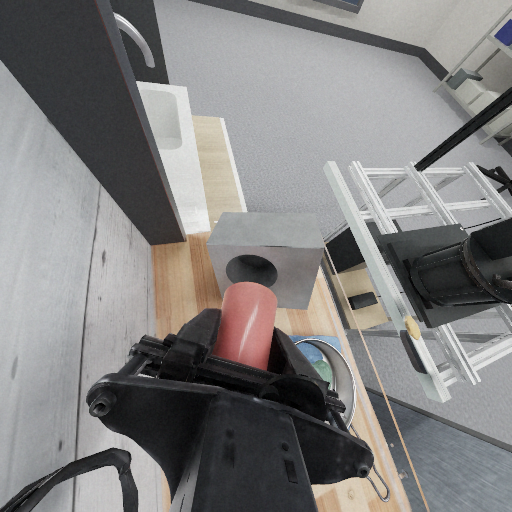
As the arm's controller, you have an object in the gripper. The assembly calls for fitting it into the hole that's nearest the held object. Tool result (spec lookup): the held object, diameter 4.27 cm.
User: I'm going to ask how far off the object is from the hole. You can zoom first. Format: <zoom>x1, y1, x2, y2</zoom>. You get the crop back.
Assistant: <zoom>140, 220, 320, 400</zoom>
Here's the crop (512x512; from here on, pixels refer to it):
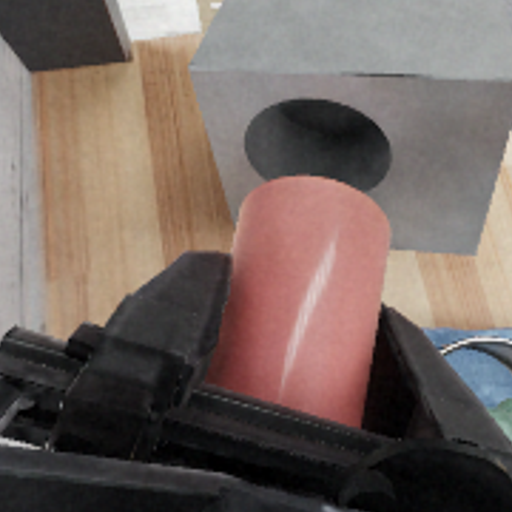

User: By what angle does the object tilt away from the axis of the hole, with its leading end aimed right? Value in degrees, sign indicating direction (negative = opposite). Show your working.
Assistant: Leading end at (314,228)
30 mm back along its center line: (294,332)
If it were straight, that would be at (297,336)
The difference has a component of 2.9 px left
At about 4.27 px/mm, that's 2.9 / 4.27 = 0.7 mm
Its rear end leans asin(0.7 / 30) = 1° that way, so its leading end points right
Final answer: 1

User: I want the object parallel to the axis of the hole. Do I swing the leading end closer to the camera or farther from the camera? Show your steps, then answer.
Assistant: If it were straight, the object would be seen about 56° from end-on
It's seen about 53° from end-on
Its rear end leans 56 - 53 = 3° closer to the camera, so its leading end points farther from the camera
Final answer: Closer

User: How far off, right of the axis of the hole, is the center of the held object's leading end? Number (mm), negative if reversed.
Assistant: 2.9

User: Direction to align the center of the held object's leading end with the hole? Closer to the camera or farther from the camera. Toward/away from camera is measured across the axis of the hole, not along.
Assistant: Closer

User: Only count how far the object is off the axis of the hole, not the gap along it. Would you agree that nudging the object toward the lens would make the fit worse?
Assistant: No
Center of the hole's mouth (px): (317,154)
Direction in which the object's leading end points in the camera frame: [0.13, -0.61, 0.78]
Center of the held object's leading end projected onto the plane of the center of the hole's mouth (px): (324,165)
